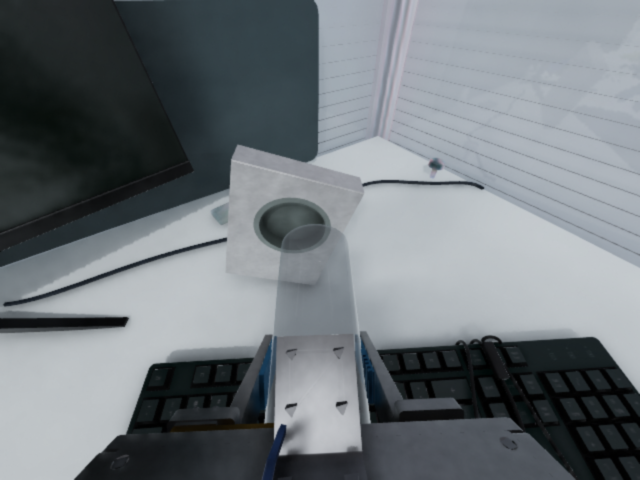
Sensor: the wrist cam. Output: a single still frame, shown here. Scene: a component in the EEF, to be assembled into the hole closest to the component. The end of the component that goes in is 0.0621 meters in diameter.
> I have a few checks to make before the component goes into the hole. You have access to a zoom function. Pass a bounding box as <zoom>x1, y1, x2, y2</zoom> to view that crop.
<zoom>210, 190, 390, 370</zoom>
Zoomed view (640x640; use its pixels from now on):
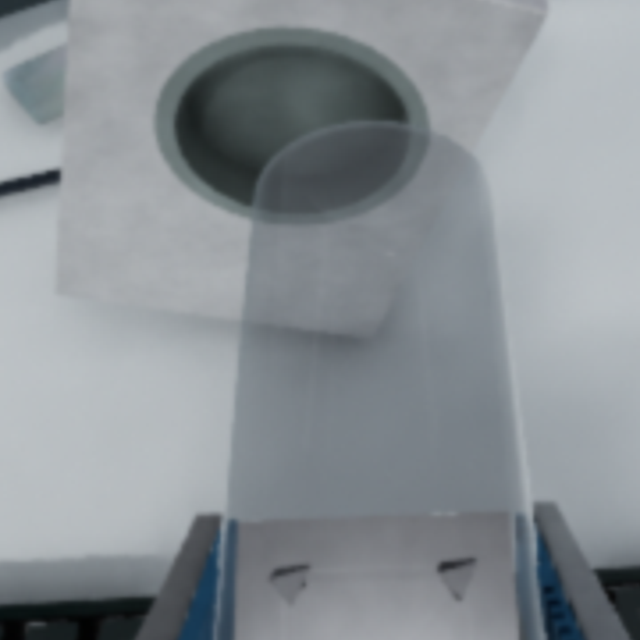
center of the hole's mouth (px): (294, 137)
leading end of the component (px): (373, 188)
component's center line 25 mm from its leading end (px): (374, 268)
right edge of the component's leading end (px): (480, 189)
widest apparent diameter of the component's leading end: 216 px
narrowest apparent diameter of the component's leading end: 130 px
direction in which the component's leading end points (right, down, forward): [-0.02, -0.80, 0.61]
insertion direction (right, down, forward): [-0.04, -0.73, 0.68]
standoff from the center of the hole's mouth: 14.0 mm
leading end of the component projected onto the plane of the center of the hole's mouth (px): (371, 151)
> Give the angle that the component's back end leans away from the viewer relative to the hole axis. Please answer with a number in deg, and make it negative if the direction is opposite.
6
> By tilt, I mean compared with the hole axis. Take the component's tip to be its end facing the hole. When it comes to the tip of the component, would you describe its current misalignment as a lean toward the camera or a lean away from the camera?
Toward
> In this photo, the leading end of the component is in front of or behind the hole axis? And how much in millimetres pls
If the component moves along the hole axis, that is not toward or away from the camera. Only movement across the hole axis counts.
4.7 mm behind
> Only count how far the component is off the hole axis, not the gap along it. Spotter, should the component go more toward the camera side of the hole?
Yes
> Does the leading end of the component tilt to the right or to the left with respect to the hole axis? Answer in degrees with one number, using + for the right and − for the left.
1
